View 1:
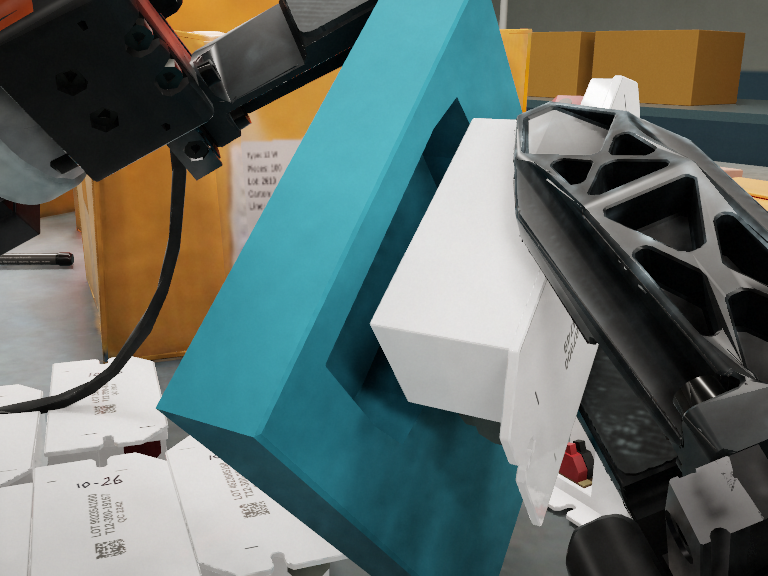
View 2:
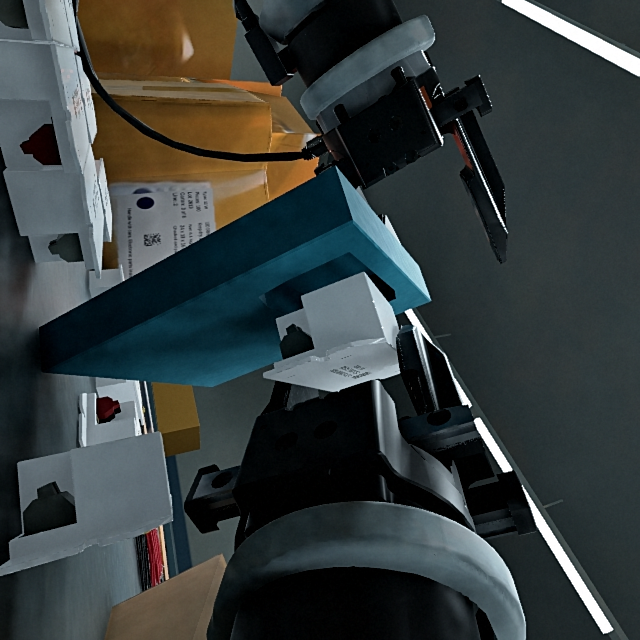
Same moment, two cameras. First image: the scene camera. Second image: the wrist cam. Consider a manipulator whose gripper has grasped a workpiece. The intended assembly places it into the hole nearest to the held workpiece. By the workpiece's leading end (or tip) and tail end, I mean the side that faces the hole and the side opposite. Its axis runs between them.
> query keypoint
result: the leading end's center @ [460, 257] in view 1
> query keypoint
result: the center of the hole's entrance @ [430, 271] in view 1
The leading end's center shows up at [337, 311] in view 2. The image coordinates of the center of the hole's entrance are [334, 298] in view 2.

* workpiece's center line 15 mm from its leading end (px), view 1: [533, 266]
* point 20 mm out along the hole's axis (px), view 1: [528, 286]
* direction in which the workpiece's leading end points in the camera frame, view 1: [-0.87, -0.13, 0.47]
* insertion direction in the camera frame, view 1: [-0.87, -0.15, 0.47]
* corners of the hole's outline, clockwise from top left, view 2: [247, 299], [349, 251], [403, 297], [324, 329]
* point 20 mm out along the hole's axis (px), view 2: [348, 344]
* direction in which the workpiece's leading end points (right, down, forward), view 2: [-0.26, -0.92, 0.30]
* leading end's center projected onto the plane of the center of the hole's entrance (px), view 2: [334, 303]
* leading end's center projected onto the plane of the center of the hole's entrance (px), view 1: [443, 255]

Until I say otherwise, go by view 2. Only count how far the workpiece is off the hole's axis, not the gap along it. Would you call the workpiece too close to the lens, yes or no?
No

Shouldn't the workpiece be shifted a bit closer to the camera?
Yes

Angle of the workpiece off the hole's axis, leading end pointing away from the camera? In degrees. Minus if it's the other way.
-1

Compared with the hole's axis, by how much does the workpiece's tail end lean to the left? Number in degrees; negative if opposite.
-1

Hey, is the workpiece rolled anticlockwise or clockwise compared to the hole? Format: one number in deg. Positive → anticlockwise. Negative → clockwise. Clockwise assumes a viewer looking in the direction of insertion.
-6

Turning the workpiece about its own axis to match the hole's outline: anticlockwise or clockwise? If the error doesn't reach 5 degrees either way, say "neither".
anticlockwise

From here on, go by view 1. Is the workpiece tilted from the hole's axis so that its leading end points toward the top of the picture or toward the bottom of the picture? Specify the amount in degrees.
down, 1 degree

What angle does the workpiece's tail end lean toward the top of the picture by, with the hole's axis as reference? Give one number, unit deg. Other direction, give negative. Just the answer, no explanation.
1
